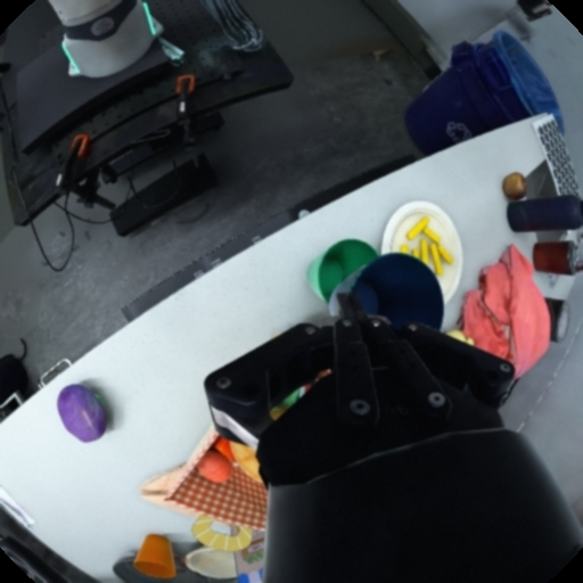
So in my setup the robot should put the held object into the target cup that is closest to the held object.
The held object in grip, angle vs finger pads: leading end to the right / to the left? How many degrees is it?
10 degrees left
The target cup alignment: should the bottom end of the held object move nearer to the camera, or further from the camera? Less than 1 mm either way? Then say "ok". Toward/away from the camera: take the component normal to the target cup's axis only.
Further
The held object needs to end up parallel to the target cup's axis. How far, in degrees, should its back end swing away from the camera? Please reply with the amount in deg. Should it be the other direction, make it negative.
6
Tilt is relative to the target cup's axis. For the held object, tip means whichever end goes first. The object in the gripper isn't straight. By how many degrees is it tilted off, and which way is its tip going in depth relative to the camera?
6°, tip away from the camera
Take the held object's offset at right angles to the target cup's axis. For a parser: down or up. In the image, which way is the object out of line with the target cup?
down
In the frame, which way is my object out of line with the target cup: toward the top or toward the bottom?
bottom
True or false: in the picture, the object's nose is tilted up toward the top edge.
False
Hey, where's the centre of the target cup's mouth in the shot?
(353, 276)
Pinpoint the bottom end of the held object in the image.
(354, 305)
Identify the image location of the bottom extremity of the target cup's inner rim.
(347, 312)
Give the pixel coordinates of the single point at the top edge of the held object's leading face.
(358, 278)
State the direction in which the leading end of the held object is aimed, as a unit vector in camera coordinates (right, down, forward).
[-0.15, 0.00, 0.99]
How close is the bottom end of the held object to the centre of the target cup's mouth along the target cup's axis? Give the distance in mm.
Unclear at this size: about 1 to 29 mm. A closer look would settle it.
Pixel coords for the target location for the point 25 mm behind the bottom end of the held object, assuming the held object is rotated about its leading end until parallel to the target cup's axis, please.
(368, 309)
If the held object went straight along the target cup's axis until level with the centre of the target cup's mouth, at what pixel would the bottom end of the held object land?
(344, 302)
